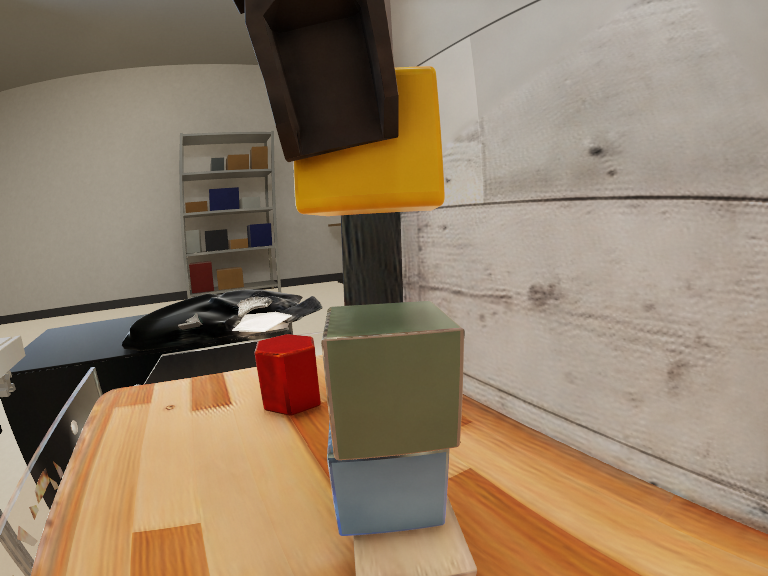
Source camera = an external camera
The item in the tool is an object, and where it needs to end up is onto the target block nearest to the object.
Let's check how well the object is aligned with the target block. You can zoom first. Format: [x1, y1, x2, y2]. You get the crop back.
[230, 90, 550, 410]
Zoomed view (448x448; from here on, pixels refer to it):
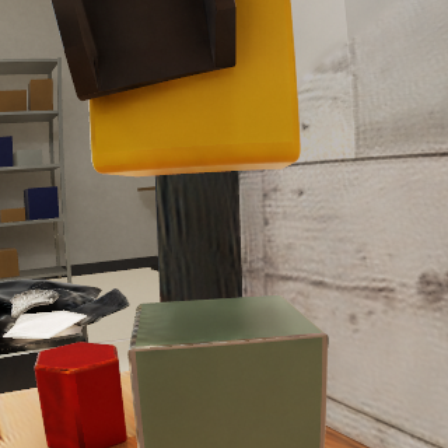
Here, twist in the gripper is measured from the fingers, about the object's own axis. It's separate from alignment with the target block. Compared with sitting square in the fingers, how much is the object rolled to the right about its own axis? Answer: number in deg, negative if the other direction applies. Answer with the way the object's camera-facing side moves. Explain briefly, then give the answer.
Across its lower end, its midline runs from (115, 175) to (292, 166)
Square in the fingers, that would run from (113, 175) to (290, 166)
So it's rolled about 9° to the left
Final answer: -9
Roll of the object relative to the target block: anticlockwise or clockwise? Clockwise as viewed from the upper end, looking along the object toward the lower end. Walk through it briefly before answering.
Across its lower end, its midline runs from (115, 175) to (292, 166)
Matched to the target block, that would run from (113, 175) to (290, 166)
So it's rolled about 10° clockwise
Final answer: clockwise
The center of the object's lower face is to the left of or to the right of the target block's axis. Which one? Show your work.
Lower end at (202, 169), target block at (219, 316)
Gap along the axis ≈ 24.6 mm
Pushed straight on, it lands at (209, 317)
Its miss has a component of 9.9 px to the left
Scale that way ≈ 5.91 px/mm
Offset = 9.9 / 5.91 = 1.7 mm
Final answer: left
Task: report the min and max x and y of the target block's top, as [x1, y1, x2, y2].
[125, 293, 331, 348]
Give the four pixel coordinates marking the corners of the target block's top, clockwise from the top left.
(136, 302), (283, 293), (331, 333), (125, 348)
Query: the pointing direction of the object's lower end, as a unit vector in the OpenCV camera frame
[0.05, 0.98, 0.17]
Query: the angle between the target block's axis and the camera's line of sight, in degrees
76 degrees
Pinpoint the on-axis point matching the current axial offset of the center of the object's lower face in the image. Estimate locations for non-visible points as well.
(213, 169)
